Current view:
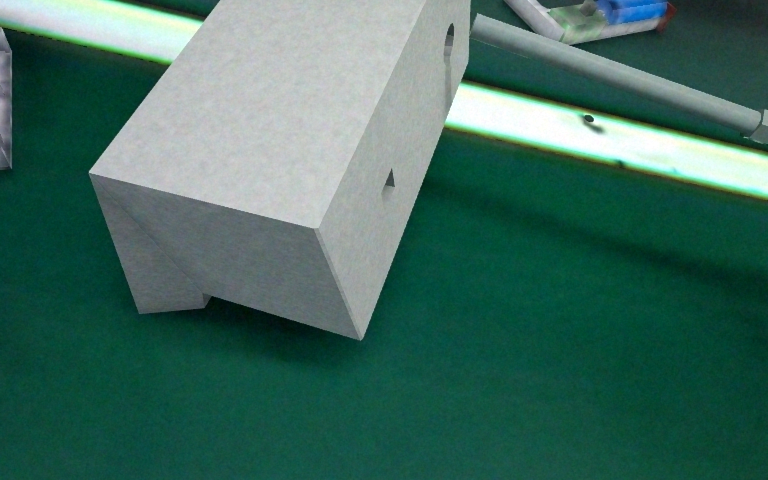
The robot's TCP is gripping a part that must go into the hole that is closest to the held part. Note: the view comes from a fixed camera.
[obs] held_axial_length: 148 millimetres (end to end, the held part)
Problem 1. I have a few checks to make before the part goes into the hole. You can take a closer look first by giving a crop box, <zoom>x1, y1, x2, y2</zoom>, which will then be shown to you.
<zoom>440, 0, 610, 170</zoom>
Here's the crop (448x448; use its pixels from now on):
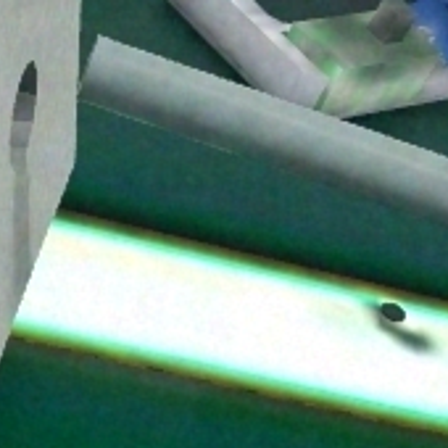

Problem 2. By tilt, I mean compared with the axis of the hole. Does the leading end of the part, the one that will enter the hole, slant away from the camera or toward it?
toward

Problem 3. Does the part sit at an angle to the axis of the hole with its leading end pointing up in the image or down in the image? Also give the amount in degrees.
11 deg up

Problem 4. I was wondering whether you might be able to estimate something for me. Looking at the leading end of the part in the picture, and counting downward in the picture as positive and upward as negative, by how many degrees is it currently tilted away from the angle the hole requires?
-11°
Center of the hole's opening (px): (23, 116)
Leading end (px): (86, 67)
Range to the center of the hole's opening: 17.2 cm
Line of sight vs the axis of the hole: 78 deg
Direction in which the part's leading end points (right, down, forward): [-0.95, -0.32, -0.03]
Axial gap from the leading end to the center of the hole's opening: 0.69 cm
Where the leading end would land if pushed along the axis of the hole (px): (27, 59)
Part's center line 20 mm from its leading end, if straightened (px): (268, 90)
